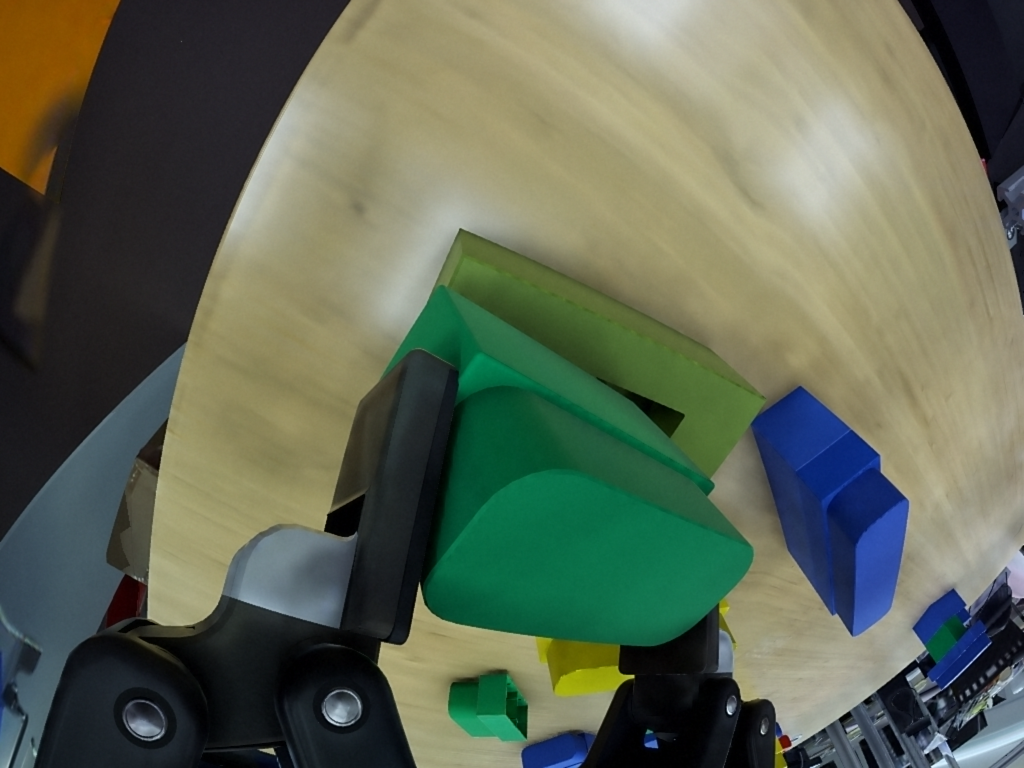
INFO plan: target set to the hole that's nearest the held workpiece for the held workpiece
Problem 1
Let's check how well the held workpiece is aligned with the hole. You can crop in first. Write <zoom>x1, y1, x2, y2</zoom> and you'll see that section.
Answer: <zoom>230, 80, 860, 710</zoom>
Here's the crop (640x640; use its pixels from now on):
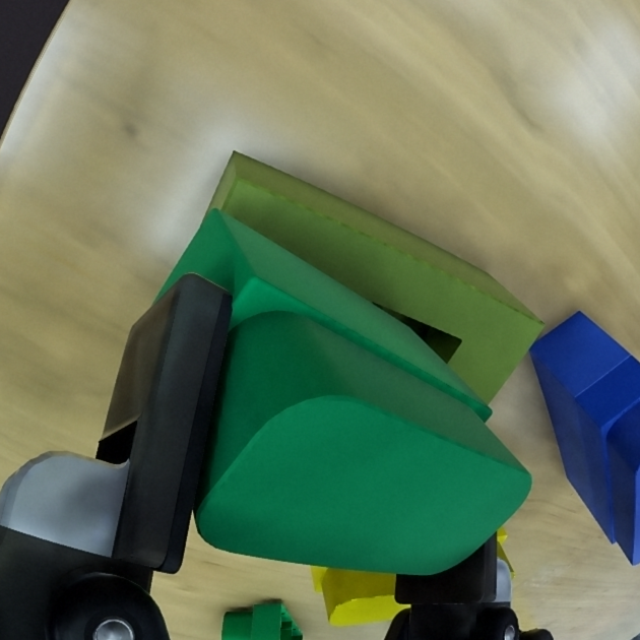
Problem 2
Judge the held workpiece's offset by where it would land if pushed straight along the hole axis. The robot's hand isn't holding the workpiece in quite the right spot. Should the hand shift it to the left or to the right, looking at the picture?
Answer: It should shift it to the right.
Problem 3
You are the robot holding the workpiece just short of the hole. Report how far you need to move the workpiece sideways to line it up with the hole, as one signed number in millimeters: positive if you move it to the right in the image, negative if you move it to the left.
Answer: +10.8 mm
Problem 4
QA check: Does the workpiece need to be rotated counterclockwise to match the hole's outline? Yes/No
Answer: Yes
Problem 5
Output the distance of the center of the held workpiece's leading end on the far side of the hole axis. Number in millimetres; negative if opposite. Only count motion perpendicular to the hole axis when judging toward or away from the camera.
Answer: -18.4
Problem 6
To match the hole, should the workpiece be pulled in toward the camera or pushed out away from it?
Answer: Pushed out
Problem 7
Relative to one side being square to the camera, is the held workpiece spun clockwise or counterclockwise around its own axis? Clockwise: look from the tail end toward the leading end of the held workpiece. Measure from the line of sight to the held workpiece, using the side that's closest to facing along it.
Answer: Counterclockwise
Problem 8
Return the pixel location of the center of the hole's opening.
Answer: (341, 353)
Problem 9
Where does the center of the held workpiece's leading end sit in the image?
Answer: (288, 327)
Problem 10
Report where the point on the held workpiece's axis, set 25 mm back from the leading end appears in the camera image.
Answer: (325, 387)
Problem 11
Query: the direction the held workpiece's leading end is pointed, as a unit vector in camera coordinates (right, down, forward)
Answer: [-0.28, -0.44, 0.85]
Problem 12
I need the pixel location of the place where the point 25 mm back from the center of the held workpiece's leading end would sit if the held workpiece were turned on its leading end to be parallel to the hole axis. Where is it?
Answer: (304, 391)
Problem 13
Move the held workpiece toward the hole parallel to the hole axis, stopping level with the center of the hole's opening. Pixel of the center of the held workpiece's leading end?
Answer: (284, 310)
